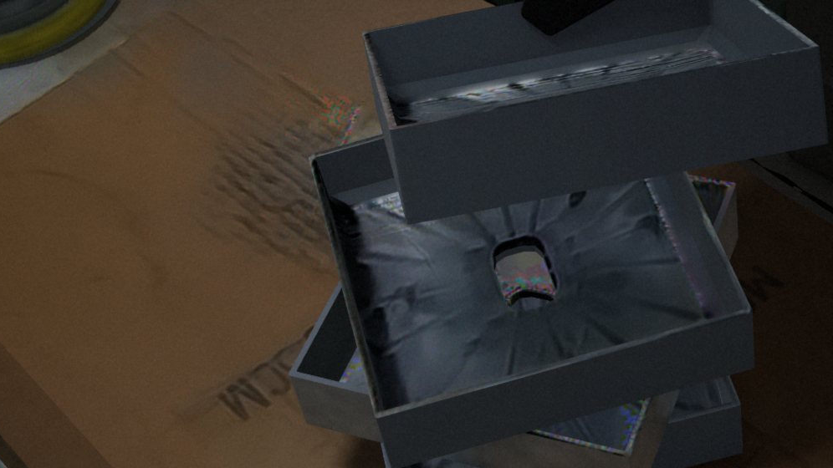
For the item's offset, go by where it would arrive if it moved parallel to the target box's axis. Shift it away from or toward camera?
Toward
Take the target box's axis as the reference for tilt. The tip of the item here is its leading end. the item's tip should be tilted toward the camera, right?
no
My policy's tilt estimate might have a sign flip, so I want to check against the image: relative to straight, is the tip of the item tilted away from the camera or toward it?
The tip is tilted toward the camera.
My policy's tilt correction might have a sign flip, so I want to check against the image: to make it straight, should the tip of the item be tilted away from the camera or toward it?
The tip should be tilted away from the camera.
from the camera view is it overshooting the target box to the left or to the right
to the right
